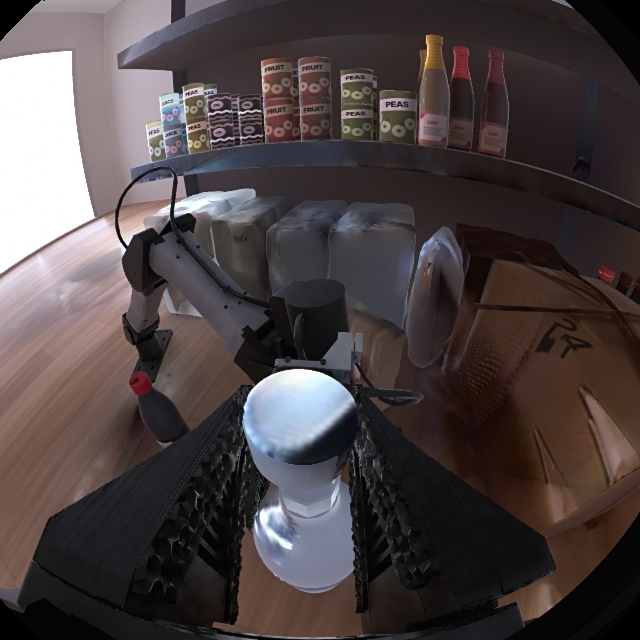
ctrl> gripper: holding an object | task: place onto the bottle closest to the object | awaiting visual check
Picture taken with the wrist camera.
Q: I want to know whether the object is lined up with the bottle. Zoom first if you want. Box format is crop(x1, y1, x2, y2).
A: crop(210, 380, 390, 560)
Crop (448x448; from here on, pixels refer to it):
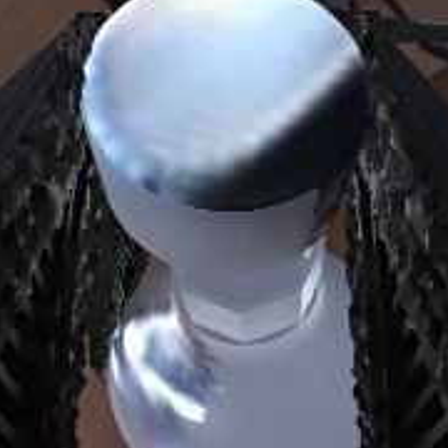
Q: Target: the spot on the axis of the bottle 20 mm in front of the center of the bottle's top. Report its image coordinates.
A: [231, 188]
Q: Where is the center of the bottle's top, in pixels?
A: [239, 237]
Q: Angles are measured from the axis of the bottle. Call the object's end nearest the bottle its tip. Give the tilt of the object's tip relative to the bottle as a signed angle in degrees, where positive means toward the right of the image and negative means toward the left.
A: -4°
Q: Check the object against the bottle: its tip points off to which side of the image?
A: Left
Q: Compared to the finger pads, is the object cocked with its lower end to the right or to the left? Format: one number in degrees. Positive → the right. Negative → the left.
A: 0
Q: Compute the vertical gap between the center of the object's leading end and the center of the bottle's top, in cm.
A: 3.40
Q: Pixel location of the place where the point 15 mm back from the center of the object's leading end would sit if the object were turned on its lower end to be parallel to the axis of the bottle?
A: [215, 106]
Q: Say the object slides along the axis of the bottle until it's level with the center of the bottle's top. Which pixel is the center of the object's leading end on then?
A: [239, 253]
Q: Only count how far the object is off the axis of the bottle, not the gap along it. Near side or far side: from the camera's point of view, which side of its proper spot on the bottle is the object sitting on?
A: Near side
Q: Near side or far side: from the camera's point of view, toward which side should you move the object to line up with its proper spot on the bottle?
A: Far side
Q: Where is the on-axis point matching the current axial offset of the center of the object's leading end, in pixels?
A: [225, 145]
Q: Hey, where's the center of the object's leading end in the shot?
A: [224, 164]
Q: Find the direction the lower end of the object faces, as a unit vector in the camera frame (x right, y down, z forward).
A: [-0.05, 0.79, 0.61]
